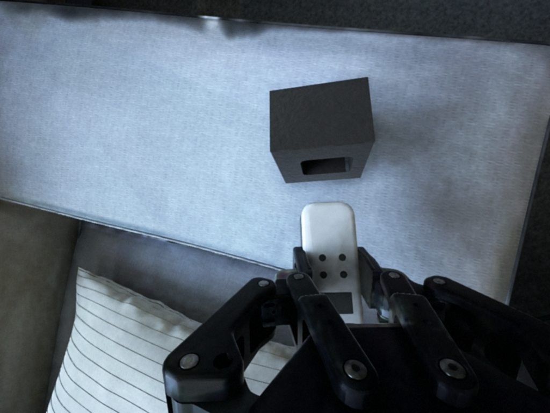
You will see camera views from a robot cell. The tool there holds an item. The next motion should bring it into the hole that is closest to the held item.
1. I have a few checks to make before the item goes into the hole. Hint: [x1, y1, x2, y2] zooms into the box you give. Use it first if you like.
[200, 100, 430, 330]
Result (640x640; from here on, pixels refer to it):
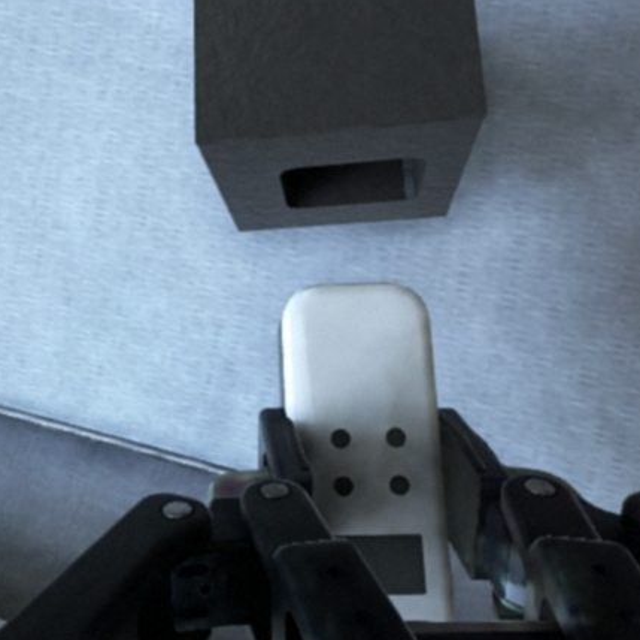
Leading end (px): [346, 292]
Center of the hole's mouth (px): [351, 185]
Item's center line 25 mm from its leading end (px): [353, 393]
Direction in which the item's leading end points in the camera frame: [-0.02, -0.98, 0.22]
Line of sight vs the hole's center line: 68°
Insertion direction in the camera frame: [-0.01, -0.97, 0.23]
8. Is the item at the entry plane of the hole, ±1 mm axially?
No
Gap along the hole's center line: 27 mm
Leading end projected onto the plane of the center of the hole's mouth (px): [340, 188]
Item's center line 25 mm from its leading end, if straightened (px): [352, 393]
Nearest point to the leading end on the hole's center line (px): [358, 290]
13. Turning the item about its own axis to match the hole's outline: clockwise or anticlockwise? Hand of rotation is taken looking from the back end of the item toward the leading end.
Anticlockwise
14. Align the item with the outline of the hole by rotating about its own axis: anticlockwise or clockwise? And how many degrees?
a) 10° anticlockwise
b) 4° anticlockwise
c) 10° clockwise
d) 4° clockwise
a
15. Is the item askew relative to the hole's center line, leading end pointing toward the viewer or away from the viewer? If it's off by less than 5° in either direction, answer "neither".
neither
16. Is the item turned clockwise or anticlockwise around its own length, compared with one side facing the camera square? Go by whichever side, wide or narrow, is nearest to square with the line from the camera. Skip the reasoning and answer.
Clockwise
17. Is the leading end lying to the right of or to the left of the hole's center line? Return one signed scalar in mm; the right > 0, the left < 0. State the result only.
-3
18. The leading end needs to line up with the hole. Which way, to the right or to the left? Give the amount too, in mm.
3 mm right
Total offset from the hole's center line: 3 mm
